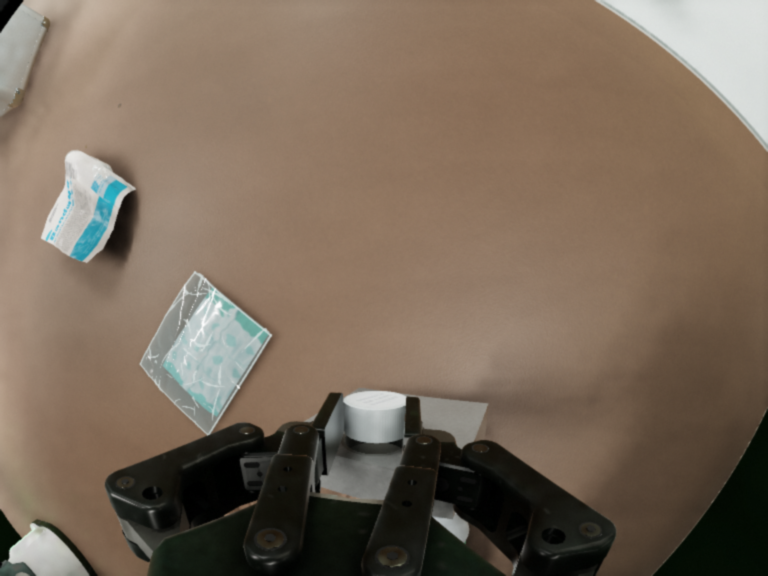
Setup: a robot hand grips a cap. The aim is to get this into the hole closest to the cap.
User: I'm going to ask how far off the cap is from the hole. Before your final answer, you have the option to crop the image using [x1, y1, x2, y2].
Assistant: [300, 380, 450, 530]
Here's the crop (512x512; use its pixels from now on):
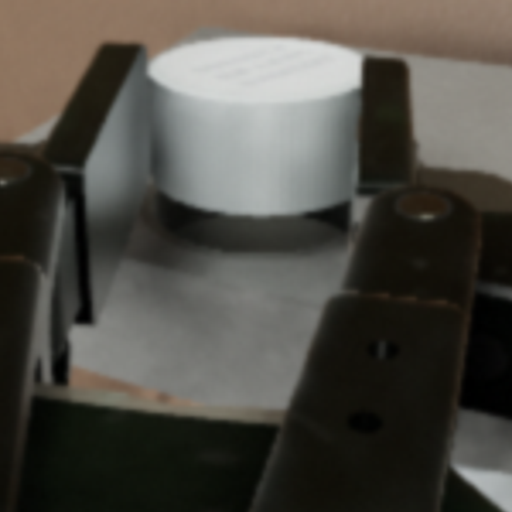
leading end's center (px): (262, 173)
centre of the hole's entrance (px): (259, 202)
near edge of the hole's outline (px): (259, 253)
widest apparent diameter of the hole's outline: 213 px
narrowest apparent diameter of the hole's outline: 94 px
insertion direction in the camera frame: [0.00, 1.00, 0.05]
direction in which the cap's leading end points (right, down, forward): [0.00, 1.00, -0.03]
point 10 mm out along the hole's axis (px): (258, 141)
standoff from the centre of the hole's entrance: 9 mm
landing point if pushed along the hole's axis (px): (262, 229)
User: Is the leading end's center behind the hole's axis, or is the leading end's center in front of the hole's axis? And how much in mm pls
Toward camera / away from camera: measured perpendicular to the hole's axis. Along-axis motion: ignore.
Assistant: in front, 8 mm
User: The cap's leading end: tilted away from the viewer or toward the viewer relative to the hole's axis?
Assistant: toward
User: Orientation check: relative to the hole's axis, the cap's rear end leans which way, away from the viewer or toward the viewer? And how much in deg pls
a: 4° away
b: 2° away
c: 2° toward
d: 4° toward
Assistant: a
